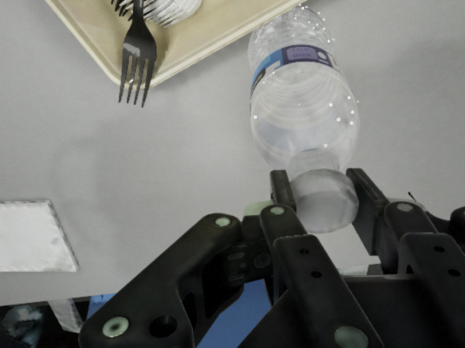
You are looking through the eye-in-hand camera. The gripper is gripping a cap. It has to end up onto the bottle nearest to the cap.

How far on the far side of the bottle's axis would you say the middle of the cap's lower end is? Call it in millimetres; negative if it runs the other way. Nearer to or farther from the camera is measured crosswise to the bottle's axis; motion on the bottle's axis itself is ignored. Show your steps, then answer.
Leading end at (318, 191), bottle at (315, 181)
Gap along the axis ≈ 9.1 mm
Pushed straight on, it lands at (315, 178)
Its miss has a component of 3.4 px nearer to the camera
Scale that way ≈ 1.68 px/mm
Offset = 3.4 / 1.68 = 2.0 mm
Answer: -2.0

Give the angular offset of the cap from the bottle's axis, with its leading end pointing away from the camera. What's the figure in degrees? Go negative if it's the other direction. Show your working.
Leading end at (318, 191)
10 mm back along its center line: (322, 209)
If it were straight, that would be at (321, 207)
The difference has a component of 2.3 px further from the camera
At about 1.76 px/mm, that's 2.3 / 1.76 = 1.3 mm
Its rear end leans asin(1.3 / 10) = 7° that way, so its leading end points nearer to the camera
Answer: -7

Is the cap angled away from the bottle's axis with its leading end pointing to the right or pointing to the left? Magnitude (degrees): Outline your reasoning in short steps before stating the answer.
Leading end at (318, 191)
10 mm back along its center line: (322, 209)
If it were straight, that would be at (321, 207)
The difference has a component of 0.5 px to the right
At about 2.47 px/mm, that's 0.5 / 2.47 = 0.2 mm
Its rear end leans asin(0.2 / 10) = 1° that way, so its leading end points to the left
Answer: 1 degree left
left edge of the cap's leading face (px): (284, 197)
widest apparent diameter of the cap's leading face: 70 px
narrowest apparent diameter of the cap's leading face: 45 px
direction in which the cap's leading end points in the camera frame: [0.00, -0.65, 0.76]
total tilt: 8 degrees
